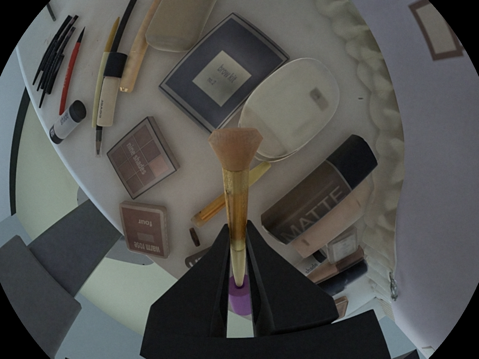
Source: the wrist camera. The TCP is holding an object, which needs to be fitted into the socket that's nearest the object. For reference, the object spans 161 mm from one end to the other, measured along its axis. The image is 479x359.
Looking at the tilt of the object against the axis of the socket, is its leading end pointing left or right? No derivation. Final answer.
left
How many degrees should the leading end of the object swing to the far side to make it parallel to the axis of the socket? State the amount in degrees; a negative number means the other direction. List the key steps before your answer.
If it were straight, the object would be seen about 39° from end-on
It's seen about 20° from end-on
Its back end leans 39 - 20 = 19° to the near side, so its leading end points to the far side
Answer: -19
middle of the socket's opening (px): x=239, y=284
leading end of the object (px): x=239, y=283
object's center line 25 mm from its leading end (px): x=238, y=274
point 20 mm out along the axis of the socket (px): x=236, y=273
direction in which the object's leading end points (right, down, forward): [0.03, 0.80, 0.59]
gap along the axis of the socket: 1.8 mm
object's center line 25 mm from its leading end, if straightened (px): x=235, y=268
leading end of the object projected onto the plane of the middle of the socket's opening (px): x=239, y=284
